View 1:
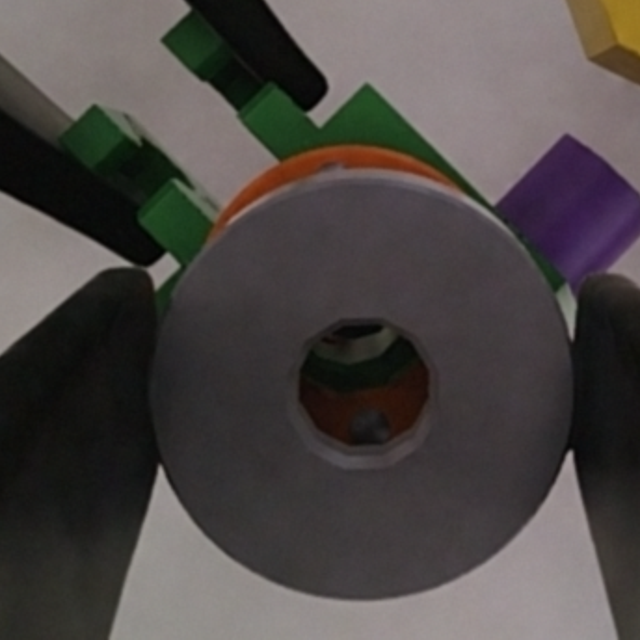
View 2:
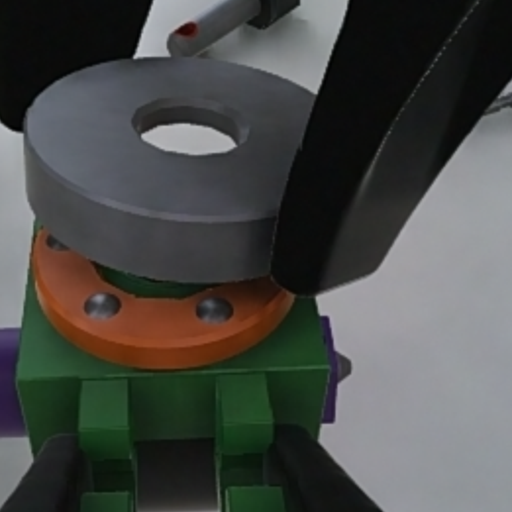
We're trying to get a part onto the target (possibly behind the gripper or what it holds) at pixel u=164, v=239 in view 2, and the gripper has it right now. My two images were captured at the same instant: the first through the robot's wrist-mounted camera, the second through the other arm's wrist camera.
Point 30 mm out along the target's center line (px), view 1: (342, 337)
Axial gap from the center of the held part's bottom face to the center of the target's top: 5.0 mm
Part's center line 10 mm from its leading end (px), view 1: (363, 392)
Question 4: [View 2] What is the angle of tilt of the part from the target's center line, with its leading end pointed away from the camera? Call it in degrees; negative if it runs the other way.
-6
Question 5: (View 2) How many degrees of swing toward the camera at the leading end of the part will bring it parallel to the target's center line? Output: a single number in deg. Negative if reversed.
-6
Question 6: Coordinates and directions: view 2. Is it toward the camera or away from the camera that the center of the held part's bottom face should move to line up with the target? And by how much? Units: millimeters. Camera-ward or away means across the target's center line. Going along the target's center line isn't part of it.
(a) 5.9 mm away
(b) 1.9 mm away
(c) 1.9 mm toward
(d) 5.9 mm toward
d
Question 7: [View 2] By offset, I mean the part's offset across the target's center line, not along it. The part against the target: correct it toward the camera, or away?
toward the camera
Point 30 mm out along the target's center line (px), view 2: (156, 57)
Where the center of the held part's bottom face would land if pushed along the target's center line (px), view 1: (365, 357)
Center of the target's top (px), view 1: (351, 304)
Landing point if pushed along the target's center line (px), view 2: (185, 212)
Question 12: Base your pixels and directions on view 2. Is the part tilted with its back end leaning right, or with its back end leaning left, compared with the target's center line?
Right
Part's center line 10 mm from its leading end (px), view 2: (190, 127)
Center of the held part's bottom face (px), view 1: (365, 364)
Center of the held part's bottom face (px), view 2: (184, 186)
